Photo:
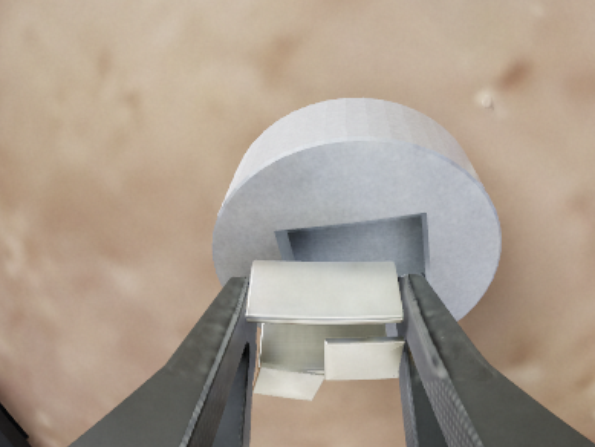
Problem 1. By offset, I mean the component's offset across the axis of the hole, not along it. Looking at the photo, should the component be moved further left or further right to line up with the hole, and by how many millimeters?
Further right, 8.8 mm

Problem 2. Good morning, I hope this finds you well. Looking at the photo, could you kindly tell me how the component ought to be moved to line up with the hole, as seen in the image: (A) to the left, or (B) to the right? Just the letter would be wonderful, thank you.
B

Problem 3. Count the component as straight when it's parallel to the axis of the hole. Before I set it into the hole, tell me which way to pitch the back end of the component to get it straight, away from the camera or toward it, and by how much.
Toward the camera by 8°

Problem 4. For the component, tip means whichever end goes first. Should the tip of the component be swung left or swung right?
It should be swung right.

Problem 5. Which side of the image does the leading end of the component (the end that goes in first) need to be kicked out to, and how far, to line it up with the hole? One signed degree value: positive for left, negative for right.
-2°

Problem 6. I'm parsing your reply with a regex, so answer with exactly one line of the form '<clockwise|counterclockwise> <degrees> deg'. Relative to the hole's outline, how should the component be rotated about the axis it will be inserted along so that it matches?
counterclockwise 10 deg

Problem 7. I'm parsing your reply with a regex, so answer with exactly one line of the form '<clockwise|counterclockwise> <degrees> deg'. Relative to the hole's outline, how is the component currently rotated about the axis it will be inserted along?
clockwise 10 deg
